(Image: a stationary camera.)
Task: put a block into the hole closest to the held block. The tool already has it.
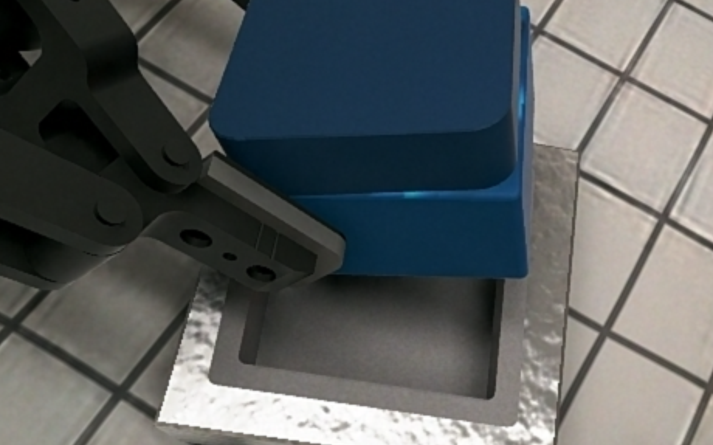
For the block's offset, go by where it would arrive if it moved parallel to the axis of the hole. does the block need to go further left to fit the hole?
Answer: yes

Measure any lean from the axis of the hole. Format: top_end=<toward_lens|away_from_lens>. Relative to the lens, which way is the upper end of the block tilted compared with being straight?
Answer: top_end=away_from_lens

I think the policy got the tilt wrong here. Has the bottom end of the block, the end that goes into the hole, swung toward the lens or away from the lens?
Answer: toward

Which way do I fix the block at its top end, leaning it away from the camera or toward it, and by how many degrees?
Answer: Toward the camera, 12°

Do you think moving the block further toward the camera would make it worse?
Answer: No

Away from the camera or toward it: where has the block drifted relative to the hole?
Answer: Away from it

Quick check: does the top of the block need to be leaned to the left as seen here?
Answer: No.

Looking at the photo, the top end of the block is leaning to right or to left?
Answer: left

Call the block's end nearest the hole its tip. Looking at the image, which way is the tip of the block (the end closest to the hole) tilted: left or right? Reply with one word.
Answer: right
